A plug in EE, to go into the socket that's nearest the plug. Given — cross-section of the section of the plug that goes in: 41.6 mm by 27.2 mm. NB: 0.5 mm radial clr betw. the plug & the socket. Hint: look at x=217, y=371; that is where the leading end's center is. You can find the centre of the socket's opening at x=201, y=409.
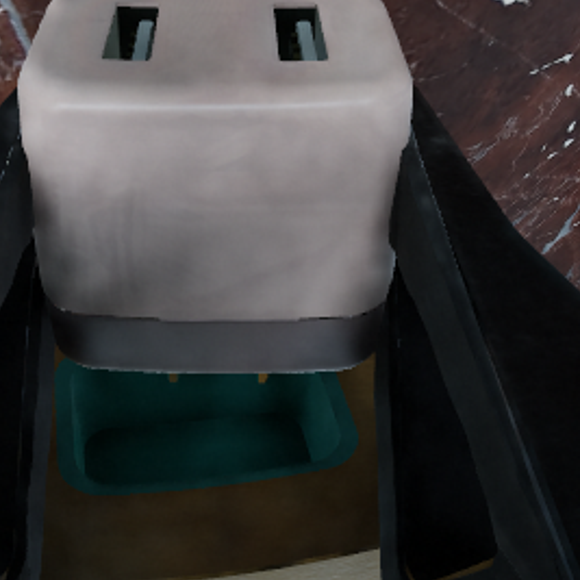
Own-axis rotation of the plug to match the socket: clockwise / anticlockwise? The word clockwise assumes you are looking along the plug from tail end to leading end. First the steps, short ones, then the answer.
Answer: Across its leading end, its midline runs from x=169, y=370 to x=266, y=370
Matched to the socket, that would run from x=169, y=376 to x=265, y=364
So it's rolled about 10° clockwise
=> Anticlockwise
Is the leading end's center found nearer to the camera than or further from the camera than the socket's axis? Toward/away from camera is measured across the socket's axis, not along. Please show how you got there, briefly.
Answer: Leading end at x=217, y=371, socket at x=201, y=409
Gap along the axis ≈ 18.5 mm
Pushed straight in, it lands at x=215, y=432
Its miss has a component of 22.2 px nearer to the camera
Scale that way ≈ 4.68 px/mm
Offset = 22.2 / 4.68 = 4.7 mm
=> Nearer
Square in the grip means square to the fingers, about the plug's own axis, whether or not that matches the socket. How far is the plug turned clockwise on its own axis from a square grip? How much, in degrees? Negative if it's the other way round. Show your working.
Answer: Across its leading end, its midline runs from x=169, y=370 to x=266, y=370
Square in the fingers, that would run from x=169, y=369 to x=266, y=371
So it's rolled about 1° anticlockwise
=> -1
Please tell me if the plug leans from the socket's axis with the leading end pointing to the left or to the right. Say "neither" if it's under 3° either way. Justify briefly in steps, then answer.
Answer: Leading end at x=217, y=371
50 mm back along its center line: x=216, y=113
If it were straight, that would be at x=226, y=111
The difference has a component of 10.7 px to the left
At about 8.89 px/mm, that's 10.7 / 8.89 = 1.2 mm
Its tail end leans asin(1.2 / 50) = 1° that way, so its leading end points to the right
=> neither
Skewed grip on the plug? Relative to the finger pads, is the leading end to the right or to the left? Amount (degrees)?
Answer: 0°
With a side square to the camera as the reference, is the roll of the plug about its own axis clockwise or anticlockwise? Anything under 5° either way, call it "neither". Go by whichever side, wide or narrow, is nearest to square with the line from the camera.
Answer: neither
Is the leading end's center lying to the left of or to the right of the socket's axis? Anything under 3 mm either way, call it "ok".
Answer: ok
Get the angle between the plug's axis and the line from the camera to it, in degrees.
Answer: 36
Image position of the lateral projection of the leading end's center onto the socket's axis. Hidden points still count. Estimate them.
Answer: x=202, y=347
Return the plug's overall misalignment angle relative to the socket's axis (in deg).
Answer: 1
